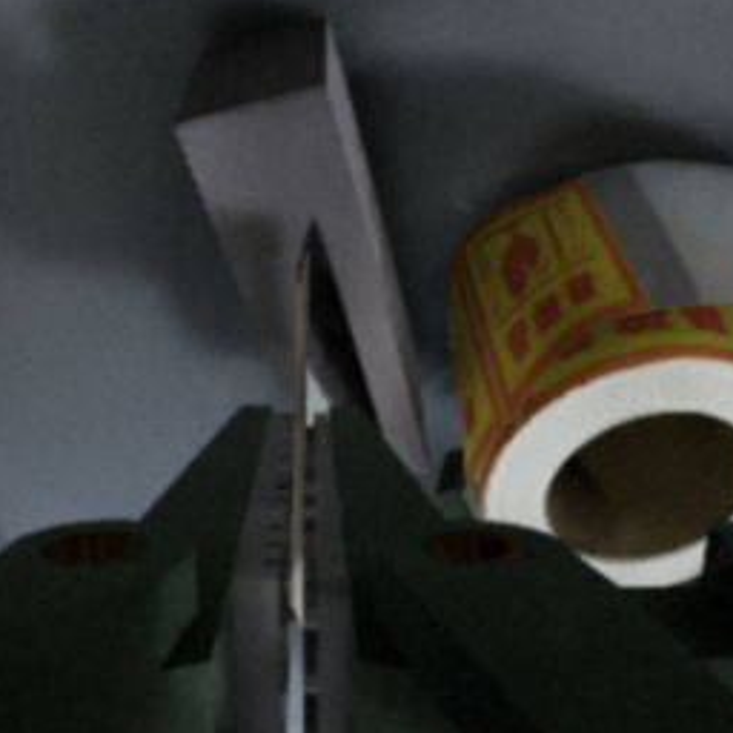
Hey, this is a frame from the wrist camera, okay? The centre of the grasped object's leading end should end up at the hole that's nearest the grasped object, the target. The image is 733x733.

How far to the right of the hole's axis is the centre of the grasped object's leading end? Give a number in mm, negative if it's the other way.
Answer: -0.3
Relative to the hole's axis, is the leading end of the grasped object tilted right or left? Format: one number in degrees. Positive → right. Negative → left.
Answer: 0
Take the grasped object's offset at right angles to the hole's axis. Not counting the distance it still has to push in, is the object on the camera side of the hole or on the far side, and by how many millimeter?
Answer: On the far side, 1.6 mm.
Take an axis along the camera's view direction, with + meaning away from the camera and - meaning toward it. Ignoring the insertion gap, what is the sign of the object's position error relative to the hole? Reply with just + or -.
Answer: +
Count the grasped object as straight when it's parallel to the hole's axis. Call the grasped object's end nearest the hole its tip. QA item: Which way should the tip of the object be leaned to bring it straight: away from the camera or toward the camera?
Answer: The tip should be leaned 6° away from the camera.
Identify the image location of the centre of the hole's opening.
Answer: [329, 346]
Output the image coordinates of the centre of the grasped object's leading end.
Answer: [327, 363]
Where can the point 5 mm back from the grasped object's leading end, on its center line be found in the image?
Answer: [327, 384]
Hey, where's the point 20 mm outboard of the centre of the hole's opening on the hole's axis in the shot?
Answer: [329, 424]
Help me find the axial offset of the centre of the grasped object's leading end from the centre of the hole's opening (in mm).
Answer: 2.9
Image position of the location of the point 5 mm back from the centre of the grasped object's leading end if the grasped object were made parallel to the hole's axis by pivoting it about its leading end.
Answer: [327, 382]
